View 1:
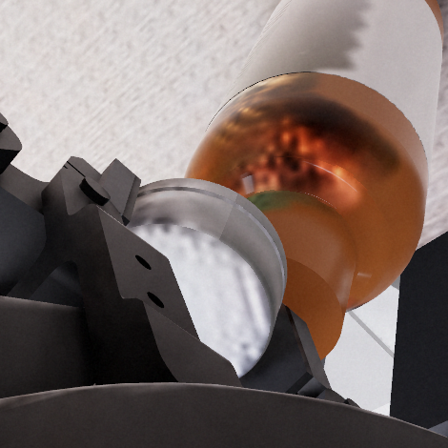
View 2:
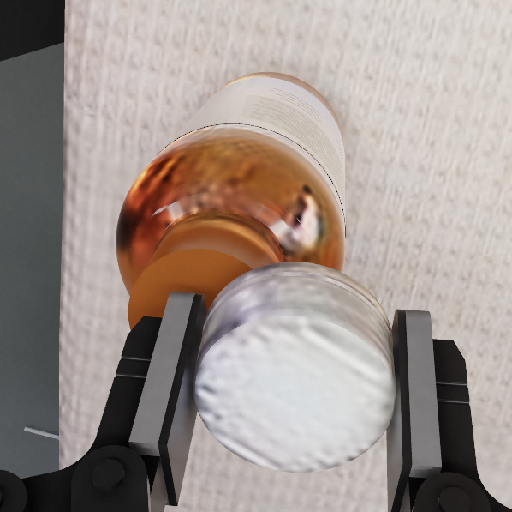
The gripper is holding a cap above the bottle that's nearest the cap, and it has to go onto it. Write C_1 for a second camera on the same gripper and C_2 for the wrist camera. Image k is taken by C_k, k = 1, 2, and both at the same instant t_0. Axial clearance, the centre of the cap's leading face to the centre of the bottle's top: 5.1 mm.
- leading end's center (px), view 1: (189, 267)
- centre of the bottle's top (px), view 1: (264, 316)
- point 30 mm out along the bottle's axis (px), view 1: (238, 412)
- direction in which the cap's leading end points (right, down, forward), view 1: [0.19, -0.54, 0.82]
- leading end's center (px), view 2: (297, 344)
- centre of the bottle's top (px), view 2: (203, 320)
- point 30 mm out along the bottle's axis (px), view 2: (171, 392)
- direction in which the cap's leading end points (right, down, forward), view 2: [0.06, -0.49, 0.87]
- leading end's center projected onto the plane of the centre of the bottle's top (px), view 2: (299, 333)
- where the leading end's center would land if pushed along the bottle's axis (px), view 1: (195, 253)
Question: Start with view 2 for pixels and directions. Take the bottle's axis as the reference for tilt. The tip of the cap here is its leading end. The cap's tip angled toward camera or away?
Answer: toward
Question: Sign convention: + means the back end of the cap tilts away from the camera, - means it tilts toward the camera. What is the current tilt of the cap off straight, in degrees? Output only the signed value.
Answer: +7
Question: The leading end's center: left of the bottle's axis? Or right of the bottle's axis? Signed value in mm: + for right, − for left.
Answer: 21.1
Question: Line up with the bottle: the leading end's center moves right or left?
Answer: left
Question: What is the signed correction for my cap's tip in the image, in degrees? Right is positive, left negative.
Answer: 3°
